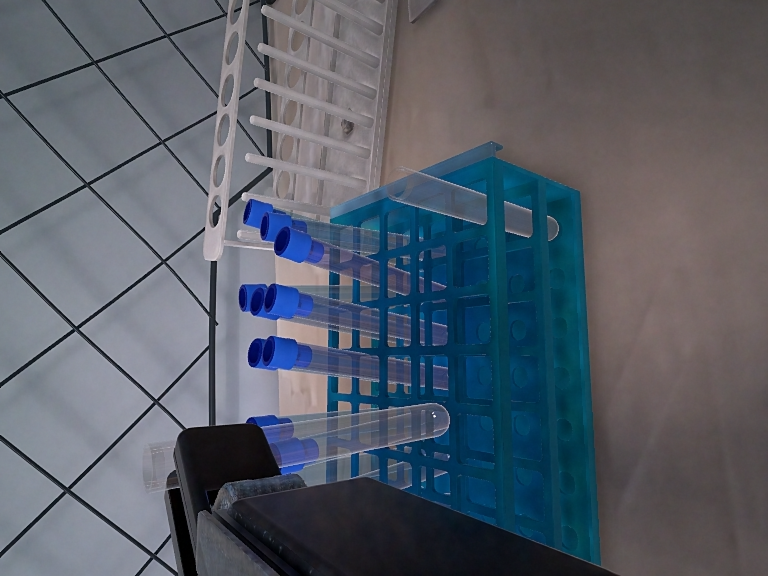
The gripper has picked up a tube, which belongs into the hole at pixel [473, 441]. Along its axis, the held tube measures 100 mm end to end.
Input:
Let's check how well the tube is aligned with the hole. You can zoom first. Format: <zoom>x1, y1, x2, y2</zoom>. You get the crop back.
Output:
<zoom>320, 300, 510, 490</zoom>
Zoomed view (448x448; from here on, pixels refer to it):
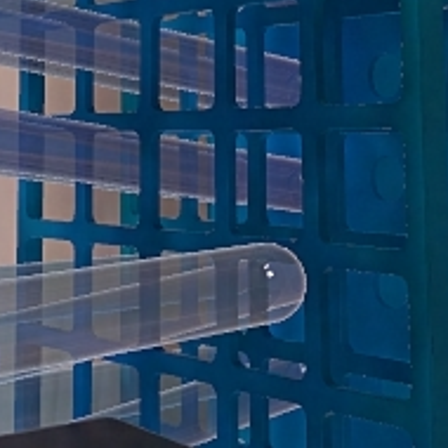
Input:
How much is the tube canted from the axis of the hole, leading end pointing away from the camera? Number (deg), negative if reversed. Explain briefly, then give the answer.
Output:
If it were straight, the tube would be seen about 44° from end-on
It's seen about 47° from end-on
Its back end leans 47 - 44 = 3° away from the camera, so its leading end points towards the camera
Answer: -3
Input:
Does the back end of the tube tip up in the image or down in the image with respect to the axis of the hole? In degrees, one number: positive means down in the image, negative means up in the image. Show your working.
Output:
Leading end at (295, 277)
50 mm back along its center line: (12, 325)
If it were straight, that would be at (21, 306)
The difference has a component of 17.1 px down in the image
At about 8.11 px/mm, that's 17.1 / 8.11 = 2.1 mm
Its back end leans asin(2.1 / 50) = 2° that way, so its leading end points up in the image
Answer: 2
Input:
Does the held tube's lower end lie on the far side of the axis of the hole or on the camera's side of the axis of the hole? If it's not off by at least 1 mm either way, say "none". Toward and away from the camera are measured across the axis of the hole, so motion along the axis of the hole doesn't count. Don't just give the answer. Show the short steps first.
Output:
Leading end at (295, 277), hole at (362, 332)
Gap along the axis ≈ 12.9 mm
Pushed straight in, it lands at (350, 272)
Its miss has a component of 1.6 px away from the camera
Scale that way ≈ 4.74 px/mm
Offset = 1.6 / 4.74 = 0.3 mm
Answer: none
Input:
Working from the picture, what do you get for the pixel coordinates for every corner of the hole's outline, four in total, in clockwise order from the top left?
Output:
(318, 266), (407, 276), (411, 404), (320, 385)
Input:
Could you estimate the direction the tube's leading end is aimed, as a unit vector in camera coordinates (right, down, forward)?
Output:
[0.80, 0.03, 0.60]
